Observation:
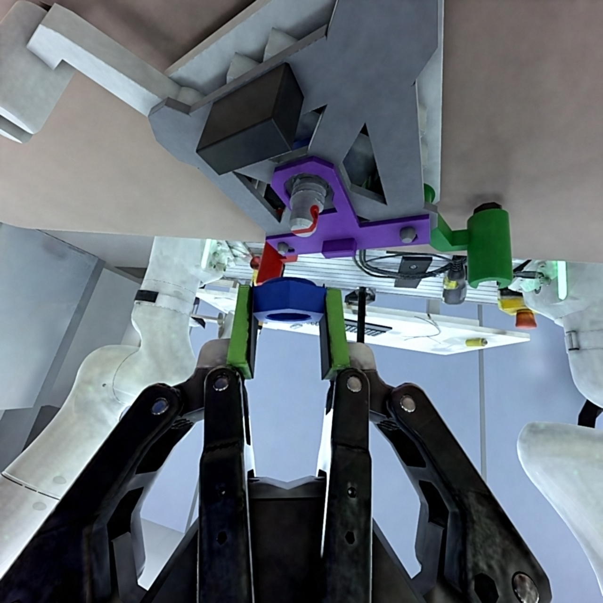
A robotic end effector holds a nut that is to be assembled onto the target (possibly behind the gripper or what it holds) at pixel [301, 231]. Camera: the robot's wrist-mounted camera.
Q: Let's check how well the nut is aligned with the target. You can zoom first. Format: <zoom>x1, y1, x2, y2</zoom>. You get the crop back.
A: <zoom>180, 160, 380, 360</zoom>
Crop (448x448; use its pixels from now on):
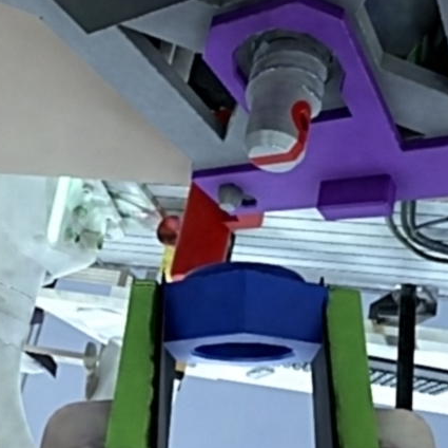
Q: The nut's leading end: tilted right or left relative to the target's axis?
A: Left
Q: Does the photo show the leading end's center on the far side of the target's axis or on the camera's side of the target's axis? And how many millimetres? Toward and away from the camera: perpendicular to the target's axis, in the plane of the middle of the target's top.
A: Camera's side, 9.3 mm
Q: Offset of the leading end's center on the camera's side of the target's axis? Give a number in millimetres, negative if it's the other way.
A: 9.3
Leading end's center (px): (244, 281)
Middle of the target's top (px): (271, 159)
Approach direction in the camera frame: [0.17, -0.95, 0.26]
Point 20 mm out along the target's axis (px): (257, 231)
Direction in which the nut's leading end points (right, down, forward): [0.00, -0.97, 0.25]
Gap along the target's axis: 36.4 mm
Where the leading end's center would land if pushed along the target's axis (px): (273, 138)
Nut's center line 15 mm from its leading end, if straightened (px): (231, 347)
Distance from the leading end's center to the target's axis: 9.4 mm
